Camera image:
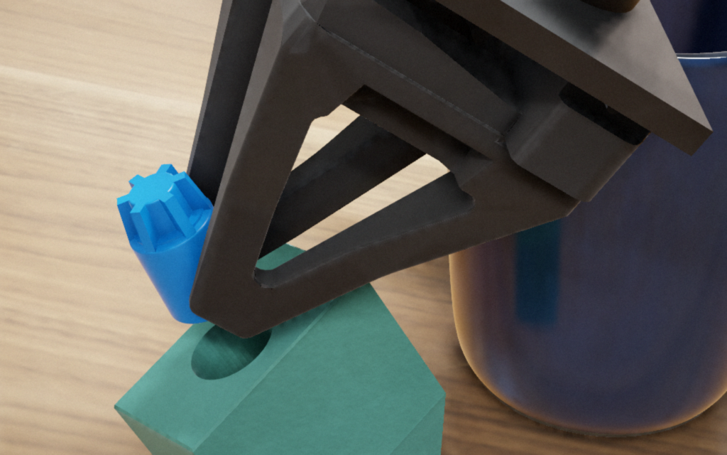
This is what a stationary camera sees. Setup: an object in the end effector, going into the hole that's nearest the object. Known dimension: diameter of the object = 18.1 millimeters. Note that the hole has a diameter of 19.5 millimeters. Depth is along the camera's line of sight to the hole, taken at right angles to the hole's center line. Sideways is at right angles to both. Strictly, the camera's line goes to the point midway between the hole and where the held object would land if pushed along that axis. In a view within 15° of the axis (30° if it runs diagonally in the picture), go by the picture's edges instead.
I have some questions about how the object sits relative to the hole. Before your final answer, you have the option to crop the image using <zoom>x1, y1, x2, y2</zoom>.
<zoom>60, 110, 400, 450</zoom>
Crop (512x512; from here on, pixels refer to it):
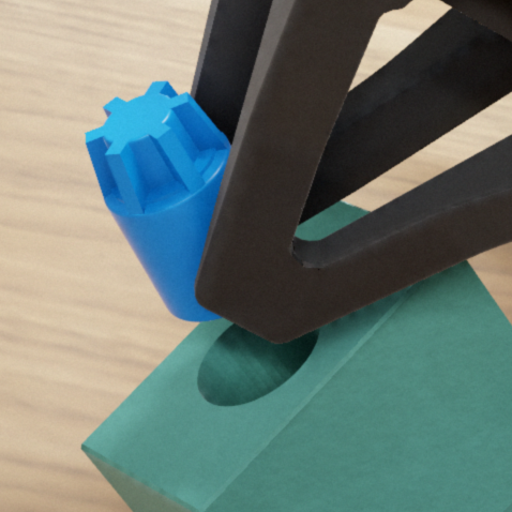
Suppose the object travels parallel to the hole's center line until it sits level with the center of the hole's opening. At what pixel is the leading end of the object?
x=274, y=341
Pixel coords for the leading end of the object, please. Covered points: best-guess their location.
x=225, y=277
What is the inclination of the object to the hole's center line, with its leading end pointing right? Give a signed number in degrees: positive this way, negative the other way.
-7
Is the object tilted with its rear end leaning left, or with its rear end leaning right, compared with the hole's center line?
right
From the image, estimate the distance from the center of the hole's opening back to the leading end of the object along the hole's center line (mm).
12.9 mm
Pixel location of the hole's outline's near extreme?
x=282, y=384
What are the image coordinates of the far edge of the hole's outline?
x=235, y=321
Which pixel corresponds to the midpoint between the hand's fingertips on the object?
x=220, y=273
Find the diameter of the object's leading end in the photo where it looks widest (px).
133 px
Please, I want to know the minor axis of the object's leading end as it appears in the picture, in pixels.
72 px
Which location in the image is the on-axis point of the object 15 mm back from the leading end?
x=179, y=195
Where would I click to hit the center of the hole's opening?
x=258, y=352
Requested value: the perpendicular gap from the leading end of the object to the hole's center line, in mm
2.6 mm
